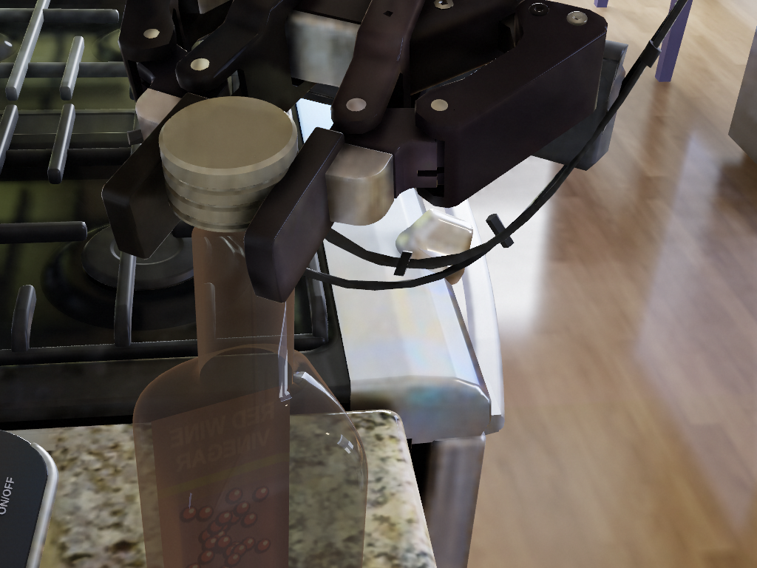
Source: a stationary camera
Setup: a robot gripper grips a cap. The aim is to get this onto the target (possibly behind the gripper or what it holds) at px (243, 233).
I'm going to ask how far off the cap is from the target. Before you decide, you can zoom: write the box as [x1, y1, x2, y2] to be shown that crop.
[180, 80, 380, 280]
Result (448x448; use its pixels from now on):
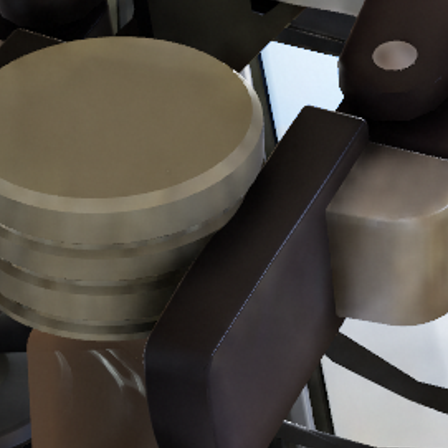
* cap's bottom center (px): [122, 249]
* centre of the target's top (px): [143, 344]
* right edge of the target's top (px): [259, 342]
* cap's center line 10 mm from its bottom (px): [113, 170]
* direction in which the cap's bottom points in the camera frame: [-0.01, 0.74, 0.67]

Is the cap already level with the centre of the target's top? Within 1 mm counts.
no
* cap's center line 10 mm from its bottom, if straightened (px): [119, 163]
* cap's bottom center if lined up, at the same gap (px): [141, 244]

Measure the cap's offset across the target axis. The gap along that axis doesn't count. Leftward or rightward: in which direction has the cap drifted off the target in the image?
Leftward

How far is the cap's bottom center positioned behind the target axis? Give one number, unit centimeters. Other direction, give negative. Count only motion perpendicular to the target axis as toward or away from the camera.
-0.10

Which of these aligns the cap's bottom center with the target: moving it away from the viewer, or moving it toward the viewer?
away

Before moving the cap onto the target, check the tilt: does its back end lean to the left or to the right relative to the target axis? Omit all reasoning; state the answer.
left

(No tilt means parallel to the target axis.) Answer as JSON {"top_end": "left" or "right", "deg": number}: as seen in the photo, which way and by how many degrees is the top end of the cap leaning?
{"top_end": "left", "deg": 4}

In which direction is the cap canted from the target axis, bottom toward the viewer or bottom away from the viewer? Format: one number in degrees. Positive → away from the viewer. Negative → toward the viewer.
8
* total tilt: 9°
